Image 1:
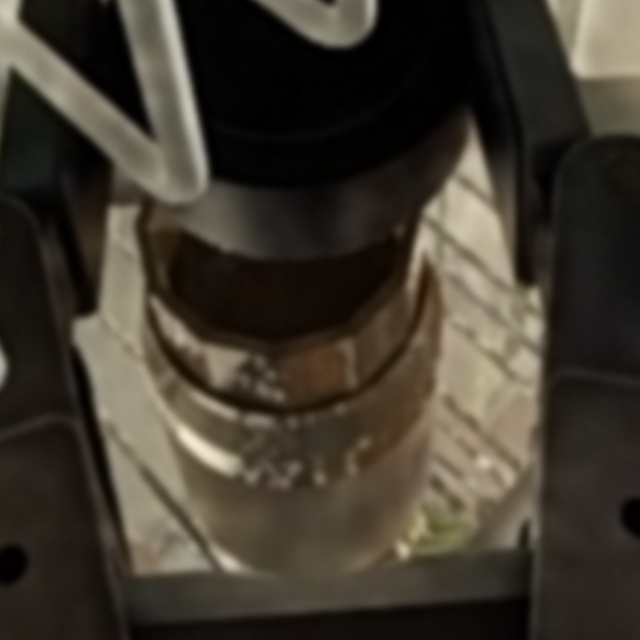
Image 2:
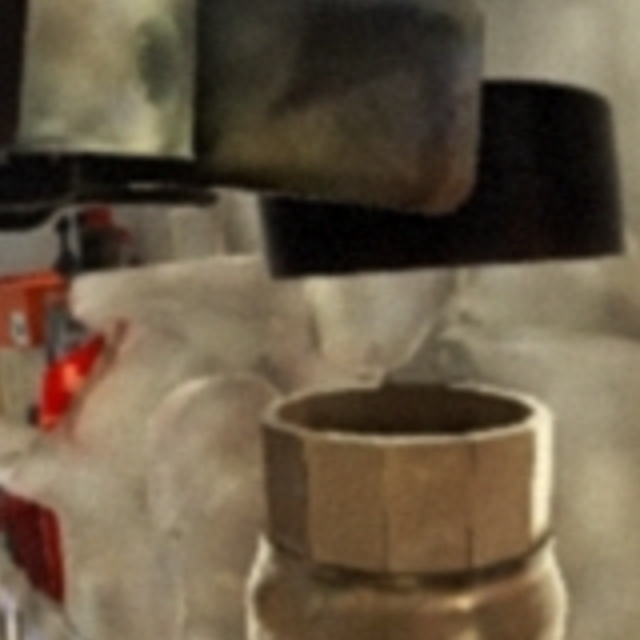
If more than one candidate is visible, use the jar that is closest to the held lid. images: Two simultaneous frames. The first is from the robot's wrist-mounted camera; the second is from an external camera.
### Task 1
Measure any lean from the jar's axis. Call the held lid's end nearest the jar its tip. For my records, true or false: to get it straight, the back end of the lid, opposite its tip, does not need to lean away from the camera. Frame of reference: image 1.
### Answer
False

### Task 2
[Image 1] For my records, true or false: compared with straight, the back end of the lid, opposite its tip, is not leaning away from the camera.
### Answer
True

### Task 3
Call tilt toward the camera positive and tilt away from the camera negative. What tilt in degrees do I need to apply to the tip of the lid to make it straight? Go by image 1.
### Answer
+4°

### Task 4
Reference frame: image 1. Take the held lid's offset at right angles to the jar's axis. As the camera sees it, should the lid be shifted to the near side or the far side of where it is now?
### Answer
the near side

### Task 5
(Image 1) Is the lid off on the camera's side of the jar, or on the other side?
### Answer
the other side

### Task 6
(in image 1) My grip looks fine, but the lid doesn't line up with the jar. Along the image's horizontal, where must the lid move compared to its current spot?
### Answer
To the left of it.

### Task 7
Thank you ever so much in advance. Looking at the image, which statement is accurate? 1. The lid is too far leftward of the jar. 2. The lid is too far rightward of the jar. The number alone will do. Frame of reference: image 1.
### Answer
2
